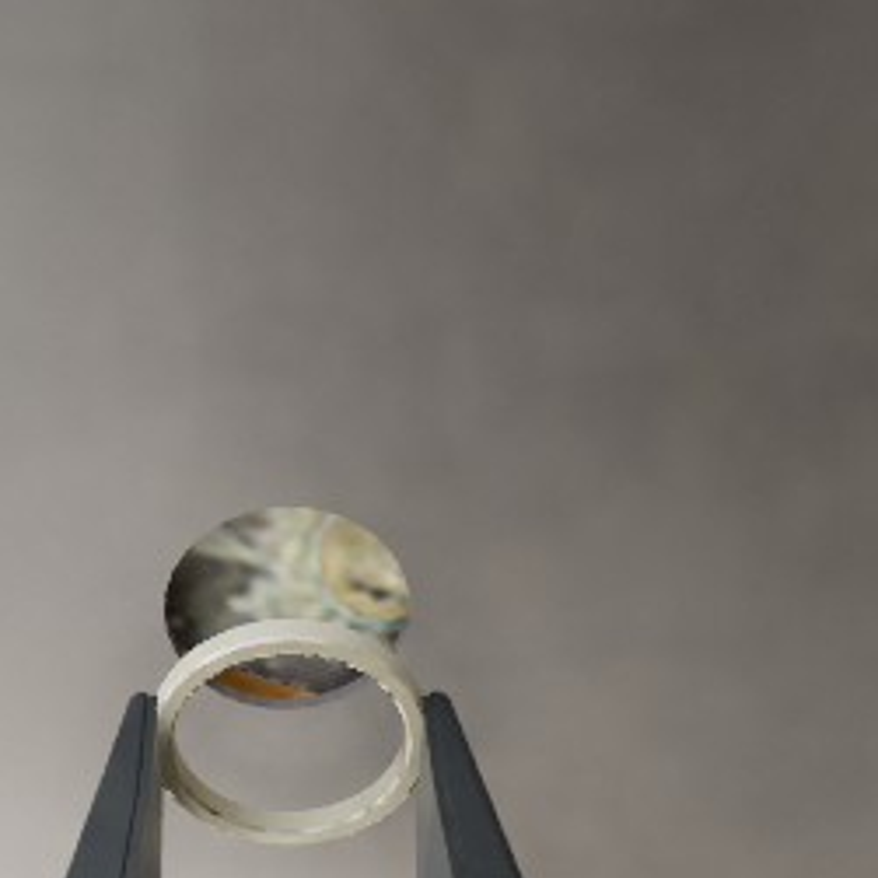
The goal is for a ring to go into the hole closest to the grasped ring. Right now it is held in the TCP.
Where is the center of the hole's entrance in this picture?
(287, 612)

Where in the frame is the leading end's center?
(289, 727)

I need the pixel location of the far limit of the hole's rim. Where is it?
(290, 709)

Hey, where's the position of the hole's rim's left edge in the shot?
(163, 616)

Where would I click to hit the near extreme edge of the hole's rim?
(283, 506)

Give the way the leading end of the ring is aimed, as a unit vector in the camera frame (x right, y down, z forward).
[0.00, -0.55, 0.84]

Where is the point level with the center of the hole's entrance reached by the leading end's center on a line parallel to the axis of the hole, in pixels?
(285, 614)

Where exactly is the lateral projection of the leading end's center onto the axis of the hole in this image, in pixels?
(290, 725)

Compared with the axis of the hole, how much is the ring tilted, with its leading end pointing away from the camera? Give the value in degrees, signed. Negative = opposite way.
-2.0
